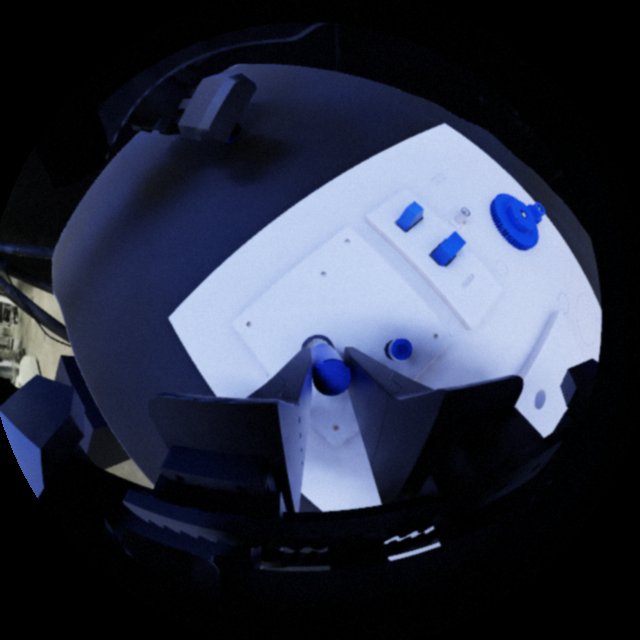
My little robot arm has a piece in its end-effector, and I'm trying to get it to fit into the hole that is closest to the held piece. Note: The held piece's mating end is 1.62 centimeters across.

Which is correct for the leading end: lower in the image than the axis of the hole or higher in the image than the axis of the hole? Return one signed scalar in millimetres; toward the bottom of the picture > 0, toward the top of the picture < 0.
3

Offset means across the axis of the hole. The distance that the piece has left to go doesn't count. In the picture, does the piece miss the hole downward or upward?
It misses downward in the picture.

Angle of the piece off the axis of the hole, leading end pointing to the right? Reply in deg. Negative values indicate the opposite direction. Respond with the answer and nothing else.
-7

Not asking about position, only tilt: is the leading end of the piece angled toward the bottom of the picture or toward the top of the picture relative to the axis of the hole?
up

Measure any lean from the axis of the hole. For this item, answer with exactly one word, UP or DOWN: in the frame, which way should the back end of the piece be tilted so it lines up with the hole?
UP

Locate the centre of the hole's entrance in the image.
(317, 352)

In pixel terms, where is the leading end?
(323, 356)

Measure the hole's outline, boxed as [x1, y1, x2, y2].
[304, 338, 330, 365]

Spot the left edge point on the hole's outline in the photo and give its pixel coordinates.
(304, 352)

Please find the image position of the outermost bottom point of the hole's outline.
(317, 365)

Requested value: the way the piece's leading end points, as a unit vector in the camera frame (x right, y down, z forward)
[-0.06, -0.02, 1.00]

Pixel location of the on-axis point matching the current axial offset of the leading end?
(317, 351)

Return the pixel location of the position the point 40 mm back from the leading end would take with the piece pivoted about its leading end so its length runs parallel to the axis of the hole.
(318, 356)

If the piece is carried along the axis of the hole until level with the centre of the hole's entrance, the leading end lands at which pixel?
(323, 356)
